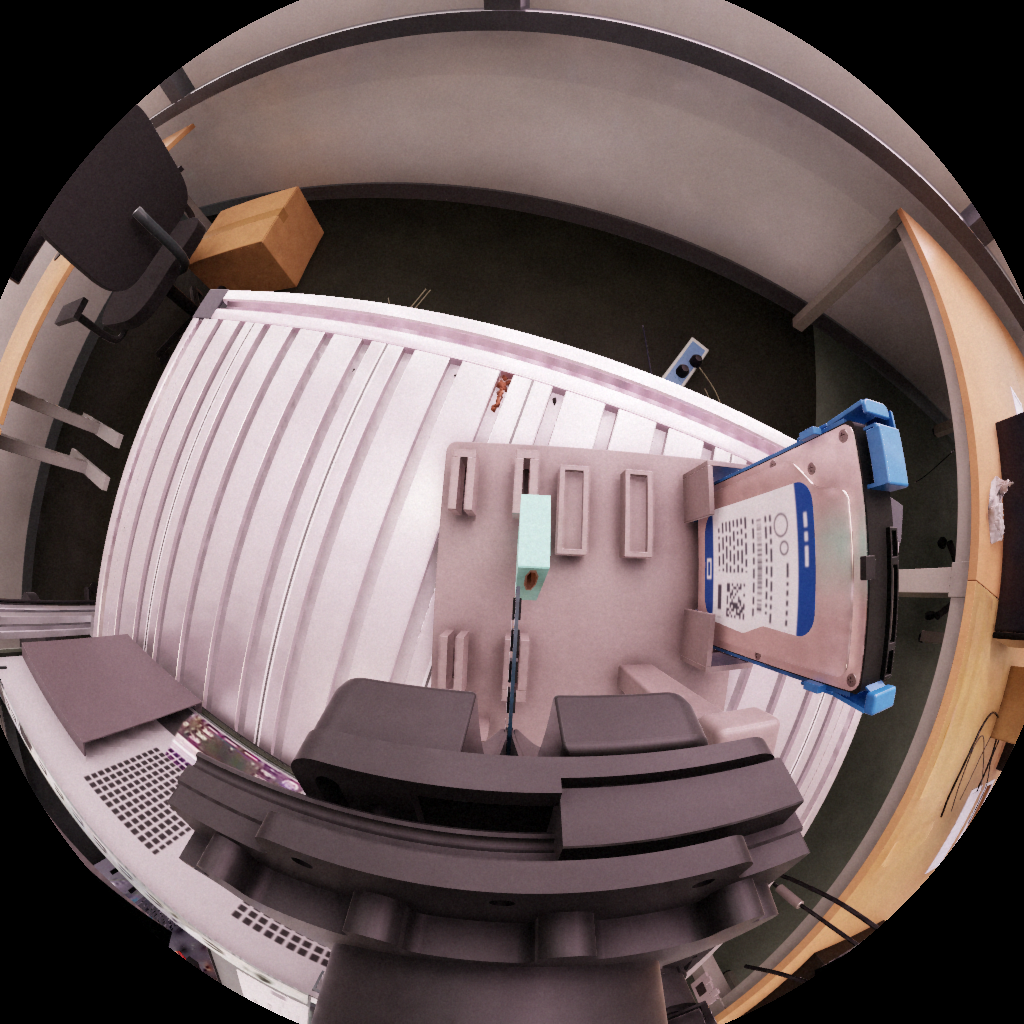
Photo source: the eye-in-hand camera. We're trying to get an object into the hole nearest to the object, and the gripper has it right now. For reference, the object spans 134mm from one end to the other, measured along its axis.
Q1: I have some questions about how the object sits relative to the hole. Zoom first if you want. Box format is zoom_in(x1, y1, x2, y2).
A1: zoom_in(410, 550, 700, 840)
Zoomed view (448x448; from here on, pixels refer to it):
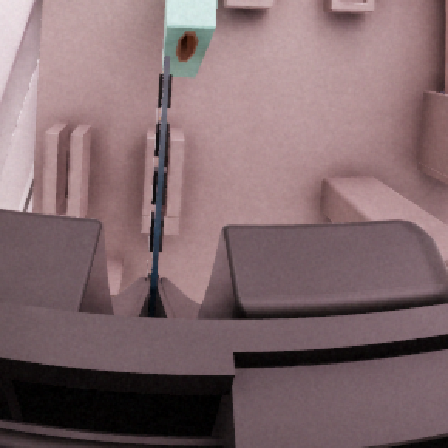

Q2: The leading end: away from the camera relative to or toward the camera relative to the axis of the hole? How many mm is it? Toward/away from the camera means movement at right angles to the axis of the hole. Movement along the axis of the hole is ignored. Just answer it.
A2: 0.6 mm away

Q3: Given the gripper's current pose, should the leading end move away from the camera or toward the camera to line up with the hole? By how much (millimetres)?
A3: 0.6 mm toward

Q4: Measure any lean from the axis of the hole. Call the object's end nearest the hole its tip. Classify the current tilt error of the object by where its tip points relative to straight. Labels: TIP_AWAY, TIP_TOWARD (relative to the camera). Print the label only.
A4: TIP_TOWARD

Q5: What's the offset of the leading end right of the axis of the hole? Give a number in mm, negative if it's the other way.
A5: -5.3
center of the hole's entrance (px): (186, 48)
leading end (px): (166, 59)
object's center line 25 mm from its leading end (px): (161, 149)
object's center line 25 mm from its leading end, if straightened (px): (161, 149)
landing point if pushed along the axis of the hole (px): (167, 48)
